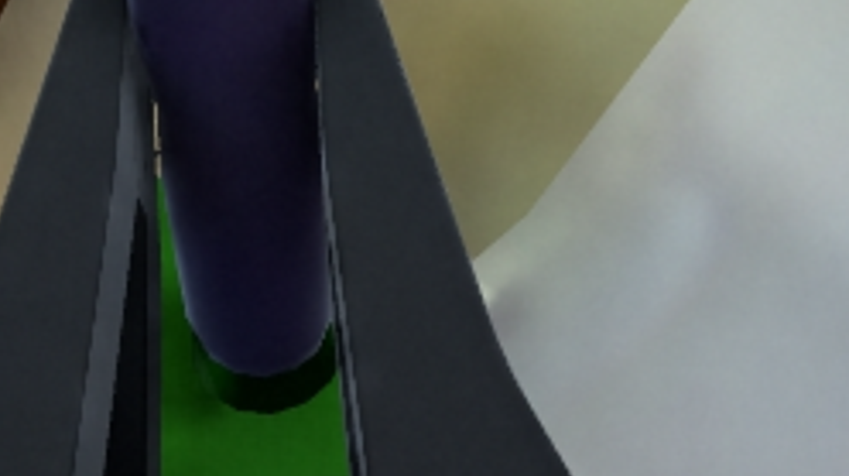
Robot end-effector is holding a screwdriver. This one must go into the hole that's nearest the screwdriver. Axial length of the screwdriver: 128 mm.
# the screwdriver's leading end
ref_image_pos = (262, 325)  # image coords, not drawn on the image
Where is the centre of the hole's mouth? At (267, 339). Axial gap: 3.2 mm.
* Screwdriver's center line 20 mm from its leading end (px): (247, 191)
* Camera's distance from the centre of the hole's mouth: 14.7 cm
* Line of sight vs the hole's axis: 27°
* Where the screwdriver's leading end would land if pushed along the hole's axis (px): (267, 341)
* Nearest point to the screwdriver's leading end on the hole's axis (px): (261, 323)
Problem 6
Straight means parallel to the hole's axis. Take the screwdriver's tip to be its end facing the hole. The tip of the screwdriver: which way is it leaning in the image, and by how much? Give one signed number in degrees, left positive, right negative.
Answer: 6°
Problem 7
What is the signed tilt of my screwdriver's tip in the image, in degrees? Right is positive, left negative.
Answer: -6°
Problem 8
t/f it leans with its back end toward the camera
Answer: false
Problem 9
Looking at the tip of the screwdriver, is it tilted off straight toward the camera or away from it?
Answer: Toward
